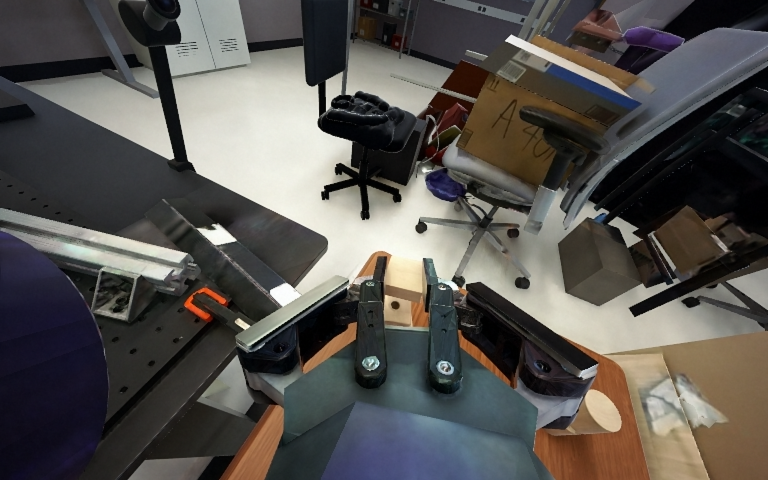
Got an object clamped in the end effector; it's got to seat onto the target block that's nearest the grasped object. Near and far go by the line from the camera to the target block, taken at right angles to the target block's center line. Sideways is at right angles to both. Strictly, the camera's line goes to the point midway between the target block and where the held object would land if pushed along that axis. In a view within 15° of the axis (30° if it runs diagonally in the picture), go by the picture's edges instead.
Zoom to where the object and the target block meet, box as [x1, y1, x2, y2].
[350, 250, 450, 350]
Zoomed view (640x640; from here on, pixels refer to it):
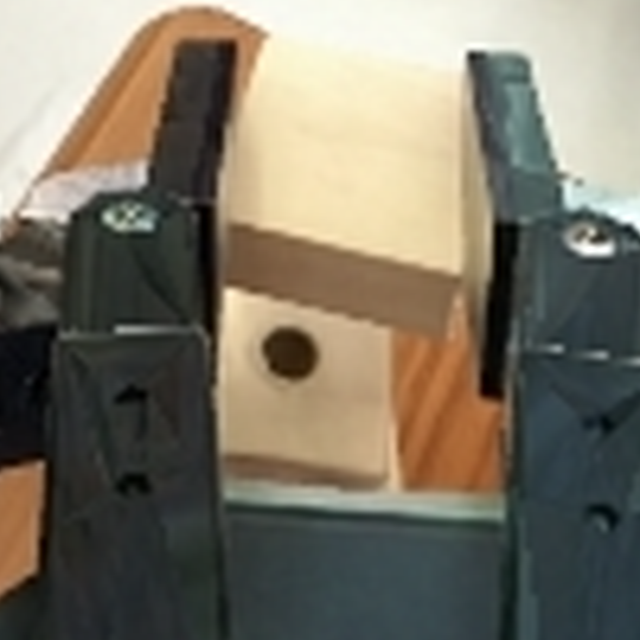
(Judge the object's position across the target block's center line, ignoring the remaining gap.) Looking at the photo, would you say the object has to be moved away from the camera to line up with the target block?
No
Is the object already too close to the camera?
No
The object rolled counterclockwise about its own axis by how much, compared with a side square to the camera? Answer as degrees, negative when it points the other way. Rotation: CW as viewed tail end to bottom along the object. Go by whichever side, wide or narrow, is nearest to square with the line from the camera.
-9.2
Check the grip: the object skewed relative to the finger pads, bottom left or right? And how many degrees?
left, 0.1°
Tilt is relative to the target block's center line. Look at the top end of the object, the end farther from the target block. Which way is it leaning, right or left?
Left
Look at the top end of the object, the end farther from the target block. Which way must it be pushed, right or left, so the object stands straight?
Right
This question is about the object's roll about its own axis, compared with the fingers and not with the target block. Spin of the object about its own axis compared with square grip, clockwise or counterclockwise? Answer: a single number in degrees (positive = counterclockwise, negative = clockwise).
-12.2
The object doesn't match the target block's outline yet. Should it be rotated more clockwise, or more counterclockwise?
It should be rotated more counterclockwise.
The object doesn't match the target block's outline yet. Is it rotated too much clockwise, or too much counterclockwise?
It's rotated too much clockwise.
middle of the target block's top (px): (291, 353)
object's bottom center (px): (351, 216)
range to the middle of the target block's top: 22.2 cm
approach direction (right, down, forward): [-0.17, 0.65, 0.74]
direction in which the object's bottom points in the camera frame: [0.02, 0.72, 0.70]
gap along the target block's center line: 35 mm
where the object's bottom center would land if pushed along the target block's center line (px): (293, 344)
